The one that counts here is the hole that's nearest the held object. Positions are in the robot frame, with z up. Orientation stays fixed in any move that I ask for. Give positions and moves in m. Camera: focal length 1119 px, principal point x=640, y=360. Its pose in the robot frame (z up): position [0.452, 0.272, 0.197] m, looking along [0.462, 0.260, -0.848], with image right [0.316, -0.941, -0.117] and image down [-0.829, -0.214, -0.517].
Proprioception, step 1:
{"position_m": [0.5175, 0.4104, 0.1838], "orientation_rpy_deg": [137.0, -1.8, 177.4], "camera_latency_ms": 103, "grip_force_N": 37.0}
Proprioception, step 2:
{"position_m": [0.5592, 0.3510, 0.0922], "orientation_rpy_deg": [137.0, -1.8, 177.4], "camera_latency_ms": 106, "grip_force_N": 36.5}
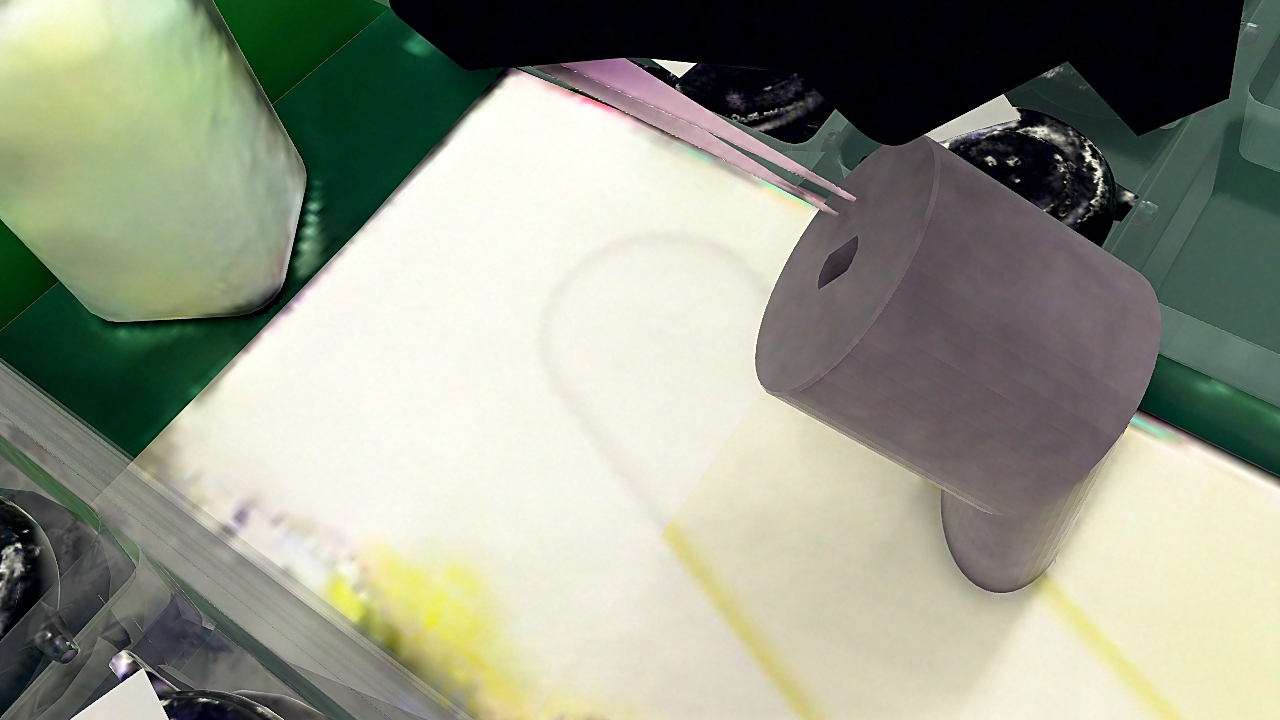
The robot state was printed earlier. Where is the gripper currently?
[0.5592, 0.3510, 0.0922]
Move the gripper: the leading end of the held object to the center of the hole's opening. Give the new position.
[0.5505, 0.3501, 0.0900]
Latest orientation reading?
[137.0, -1.8, 177.4]
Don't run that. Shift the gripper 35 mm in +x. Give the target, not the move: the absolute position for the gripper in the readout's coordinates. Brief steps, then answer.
Now at [0.5592, 0.3510, 0.0922]
Move by [0.0350, 0.0000, 0.0000]
x: 0.5592 + 0.0350 = 0.5942
y: 0.3510 + 0.0000 = 0.3510
z: 0.0922 + 0.0000 = 0.0922
Answer: [0.5942, 0.3510, 0.0922]
